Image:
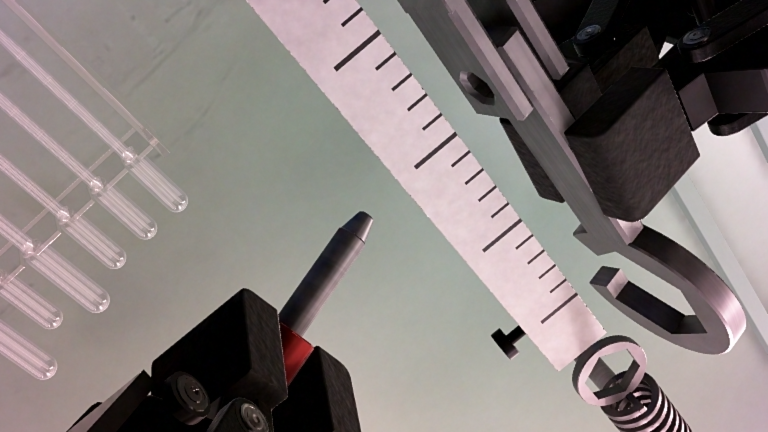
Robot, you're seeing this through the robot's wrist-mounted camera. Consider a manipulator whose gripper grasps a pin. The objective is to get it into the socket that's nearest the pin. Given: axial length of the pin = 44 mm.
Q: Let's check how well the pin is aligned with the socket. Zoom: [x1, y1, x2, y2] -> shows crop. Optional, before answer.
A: [160, 30, 530, 400]
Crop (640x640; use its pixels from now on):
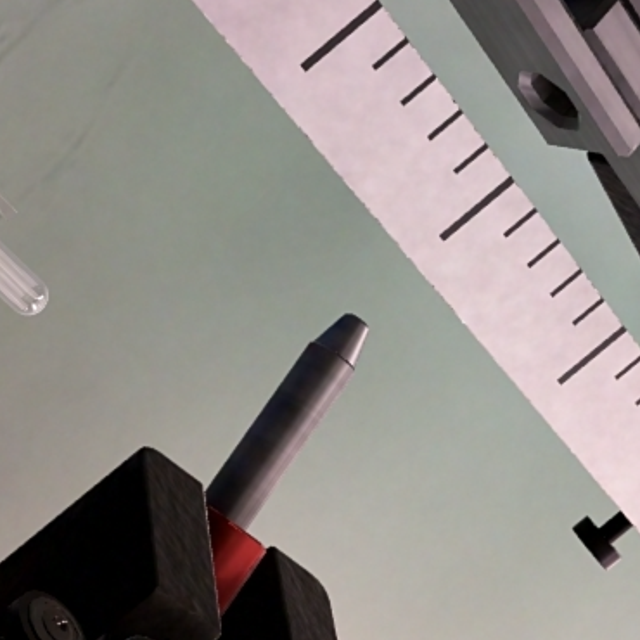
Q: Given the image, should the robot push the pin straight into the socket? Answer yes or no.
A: No. Swing the pin's rear end 7 deg to the left, pivoting on its leading end. Move the pin 8.8 mm nearer to the camera. Then push it straight in.
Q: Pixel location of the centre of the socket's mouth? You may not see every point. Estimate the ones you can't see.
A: x=549, y=100
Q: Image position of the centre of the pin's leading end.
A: x=358, y=320
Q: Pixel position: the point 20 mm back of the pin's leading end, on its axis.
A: x=232, y=500
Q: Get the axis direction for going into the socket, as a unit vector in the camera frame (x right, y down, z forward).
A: [0.65, -0.72, 0.24]
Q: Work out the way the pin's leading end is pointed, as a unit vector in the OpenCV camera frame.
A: [0.56, -0.80, 0.21]
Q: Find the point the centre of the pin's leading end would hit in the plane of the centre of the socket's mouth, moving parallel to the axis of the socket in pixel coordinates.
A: x=527, y=132
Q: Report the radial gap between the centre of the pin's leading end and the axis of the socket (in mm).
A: 8.8 mm
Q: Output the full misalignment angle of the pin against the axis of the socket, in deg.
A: 7 deg
